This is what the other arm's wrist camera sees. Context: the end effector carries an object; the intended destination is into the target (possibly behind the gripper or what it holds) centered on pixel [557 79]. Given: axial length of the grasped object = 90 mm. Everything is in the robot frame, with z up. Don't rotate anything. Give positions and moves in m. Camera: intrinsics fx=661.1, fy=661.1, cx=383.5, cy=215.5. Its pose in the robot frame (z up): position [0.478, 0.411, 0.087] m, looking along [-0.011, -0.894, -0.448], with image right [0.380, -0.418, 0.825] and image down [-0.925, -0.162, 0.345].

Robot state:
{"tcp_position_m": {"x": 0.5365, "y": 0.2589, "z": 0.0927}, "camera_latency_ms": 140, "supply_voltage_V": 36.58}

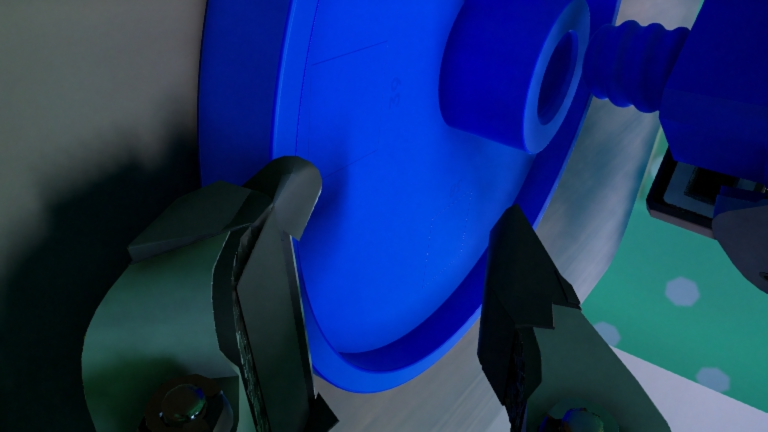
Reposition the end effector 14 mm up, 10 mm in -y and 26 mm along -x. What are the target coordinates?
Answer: {"x": 0.5105, "y": 0.2489, "z": 0.1067}

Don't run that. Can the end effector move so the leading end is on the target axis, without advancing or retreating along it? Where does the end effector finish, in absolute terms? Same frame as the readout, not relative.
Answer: {"x": 0.5287, "y": 0.2574, "z": 0.0927}
